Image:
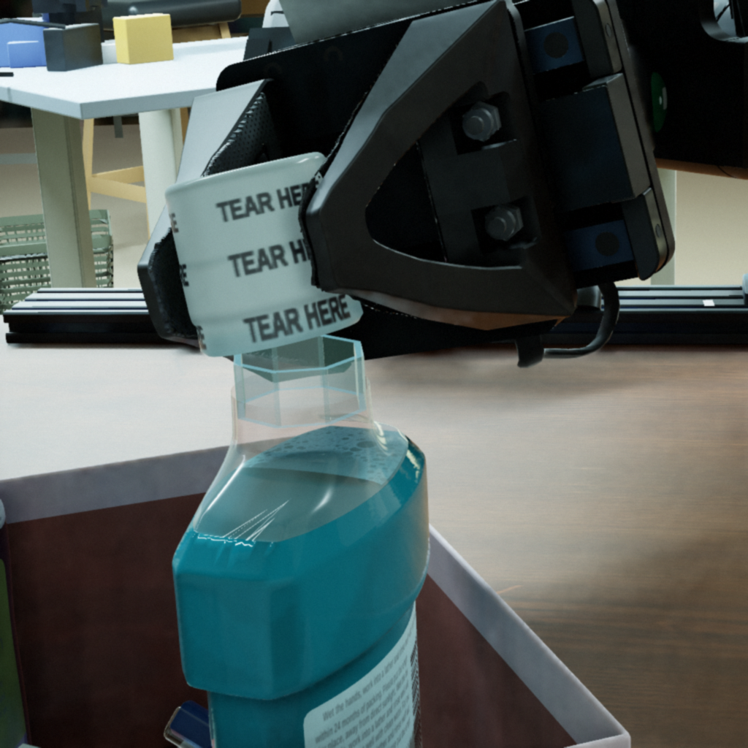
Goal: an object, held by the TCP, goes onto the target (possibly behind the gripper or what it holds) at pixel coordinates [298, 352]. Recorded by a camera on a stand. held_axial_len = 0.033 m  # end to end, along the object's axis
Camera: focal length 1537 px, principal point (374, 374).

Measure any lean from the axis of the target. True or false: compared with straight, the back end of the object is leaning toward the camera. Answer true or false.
false

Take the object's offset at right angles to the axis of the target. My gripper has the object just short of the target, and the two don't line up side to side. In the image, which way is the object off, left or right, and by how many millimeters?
Left, 2.6 mm

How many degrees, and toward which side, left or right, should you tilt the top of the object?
9 degrees, right

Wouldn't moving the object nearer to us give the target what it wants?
No

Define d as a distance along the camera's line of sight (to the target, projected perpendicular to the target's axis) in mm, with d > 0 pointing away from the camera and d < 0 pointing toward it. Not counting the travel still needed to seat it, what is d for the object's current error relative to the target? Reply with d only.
-2.6
